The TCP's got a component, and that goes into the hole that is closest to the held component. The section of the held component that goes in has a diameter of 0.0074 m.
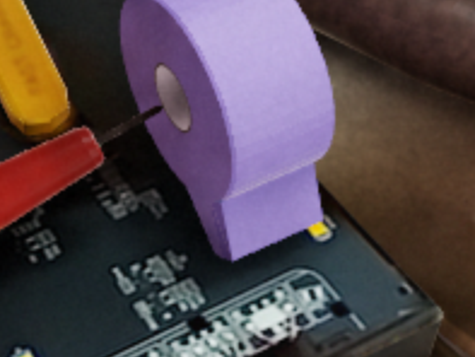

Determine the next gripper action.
Swing the component's rear end 6° toward the top of the picture and 15° to the near side, pivoting on its leading end. Shift the component 1.8 mm to the near side. Then slide it straight in.
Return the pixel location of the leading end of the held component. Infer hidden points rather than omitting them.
(165, 105)
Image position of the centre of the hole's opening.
(172, 98)
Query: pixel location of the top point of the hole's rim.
(159, 66)
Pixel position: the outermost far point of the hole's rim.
(161, 102)
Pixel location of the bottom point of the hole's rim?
(185, 129)
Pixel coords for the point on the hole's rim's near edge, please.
(183, 93)
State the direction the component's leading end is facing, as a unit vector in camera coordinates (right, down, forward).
[0.88, -0.48, -0.01]
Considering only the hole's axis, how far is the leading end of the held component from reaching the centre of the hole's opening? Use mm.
1.0 mm
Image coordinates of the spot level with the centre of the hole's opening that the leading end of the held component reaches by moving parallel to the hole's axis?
(170, 102)
